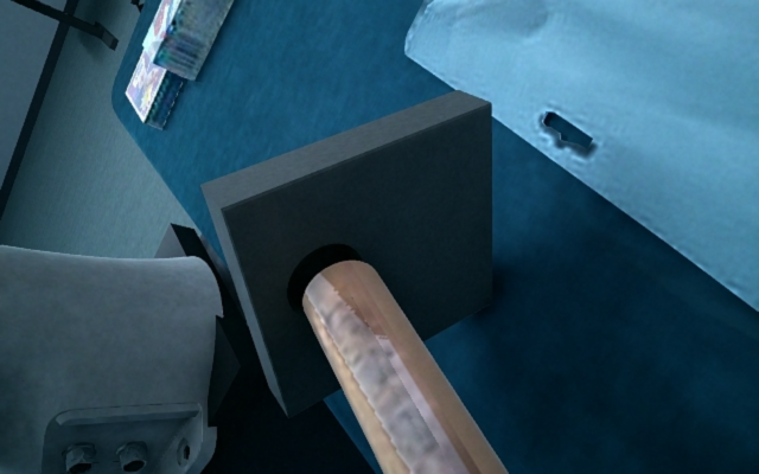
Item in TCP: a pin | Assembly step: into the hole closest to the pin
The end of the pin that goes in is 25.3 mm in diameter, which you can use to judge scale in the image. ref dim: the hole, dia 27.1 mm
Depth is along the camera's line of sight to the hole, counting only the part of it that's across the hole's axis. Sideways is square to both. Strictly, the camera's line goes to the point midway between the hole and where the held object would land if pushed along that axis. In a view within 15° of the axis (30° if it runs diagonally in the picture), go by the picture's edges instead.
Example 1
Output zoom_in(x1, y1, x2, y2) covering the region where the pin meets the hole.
zoom_in(200, 144, 530, 474)
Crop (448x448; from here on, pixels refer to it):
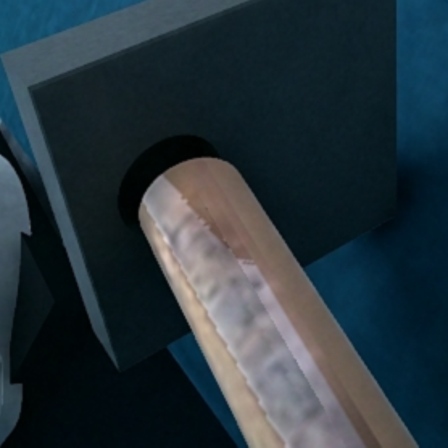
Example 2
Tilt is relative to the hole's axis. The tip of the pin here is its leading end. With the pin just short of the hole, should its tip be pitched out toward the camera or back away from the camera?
Back away from the camera
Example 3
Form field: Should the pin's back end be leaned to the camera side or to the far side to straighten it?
The back end should be leaned 6° to the camera side.
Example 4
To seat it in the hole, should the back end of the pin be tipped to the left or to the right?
right
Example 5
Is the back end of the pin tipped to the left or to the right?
left
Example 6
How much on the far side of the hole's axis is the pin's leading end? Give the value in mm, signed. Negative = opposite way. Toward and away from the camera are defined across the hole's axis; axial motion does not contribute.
2
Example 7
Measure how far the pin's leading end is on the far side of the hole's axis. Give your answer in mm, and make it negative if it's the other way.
2
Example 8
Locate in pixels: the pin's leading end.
(187, 194)
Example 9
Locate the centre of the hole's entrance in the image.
(171, 187)
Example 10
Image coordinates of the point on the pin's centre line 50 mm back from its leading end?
(289, 372)
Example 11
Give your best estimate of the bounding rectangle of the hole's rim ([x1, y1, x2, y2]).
[118, 134, 221, 236]
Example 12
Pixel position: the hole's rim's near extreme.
(140, 154)
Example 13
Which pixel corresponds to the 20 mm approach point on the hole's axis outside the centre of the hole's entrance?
(215, 233)
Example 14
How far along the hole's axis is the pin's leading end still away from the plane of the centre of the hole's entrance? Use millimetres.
3 mm
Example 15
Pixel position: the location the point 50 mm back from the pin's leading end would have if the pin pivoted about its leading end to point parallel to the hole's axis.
(318, 329)
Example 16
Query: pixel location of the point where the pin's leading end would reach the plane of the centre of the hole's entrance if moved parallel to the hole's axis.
(180, 187)
